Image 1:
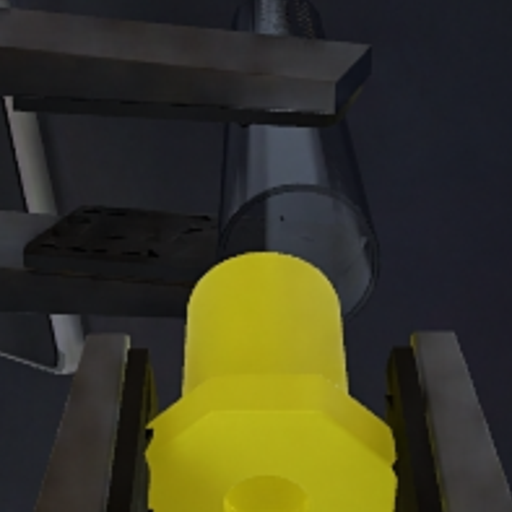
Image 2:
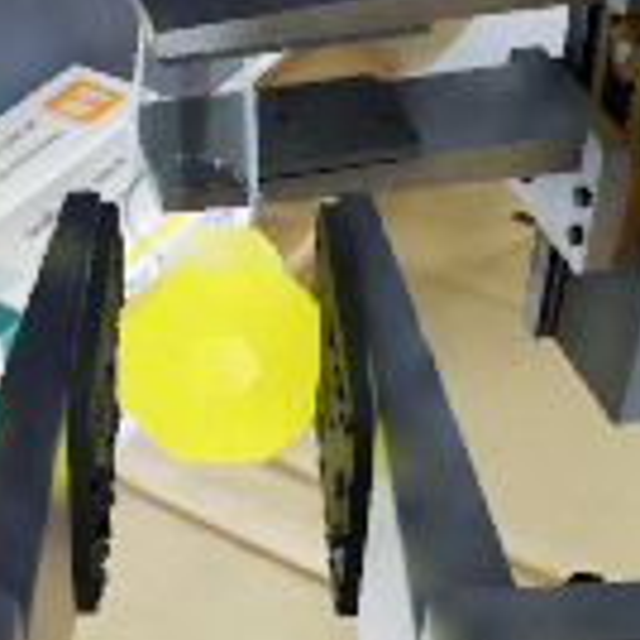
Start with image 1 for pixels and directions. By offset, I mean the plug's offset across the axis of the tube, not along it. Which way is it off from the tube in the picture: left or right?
Left
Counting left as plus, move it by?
-4.1 mm
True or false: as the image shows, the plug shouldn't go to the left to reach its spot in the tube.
True
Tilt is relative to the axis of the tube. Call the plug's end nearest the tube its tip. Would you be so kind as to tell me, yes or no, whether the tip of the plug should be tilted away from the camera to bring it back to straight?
Yes
